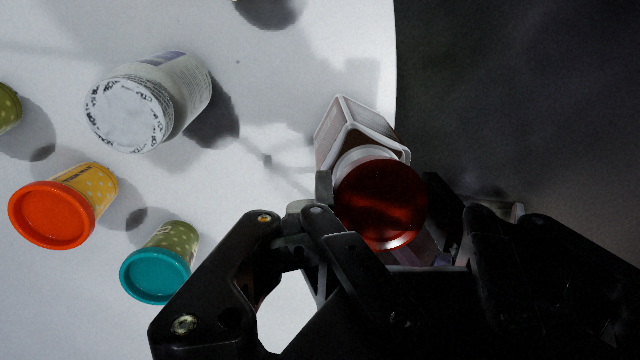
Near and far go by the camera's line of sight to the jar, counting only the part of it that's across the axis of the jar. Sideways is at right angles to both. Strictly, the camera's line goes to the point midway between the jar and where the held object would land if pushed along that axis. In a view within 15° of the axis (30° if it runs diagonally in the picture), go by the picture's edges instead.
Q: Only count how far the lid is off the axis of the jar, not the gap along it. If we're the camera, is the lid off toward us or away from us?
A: away from us

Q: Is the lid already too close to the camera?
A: No

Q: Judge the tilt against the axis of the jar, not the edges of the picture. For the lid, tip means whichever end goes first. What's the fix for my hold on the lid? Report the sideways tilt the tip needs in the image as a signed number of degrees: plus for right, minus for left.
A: 6°

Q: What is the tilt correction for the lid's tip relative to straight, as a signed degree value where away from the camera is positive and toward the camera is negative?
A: -14°

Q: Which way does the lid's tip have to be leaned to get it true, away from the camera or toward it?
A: Toward

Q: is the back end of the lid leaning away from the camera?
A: no
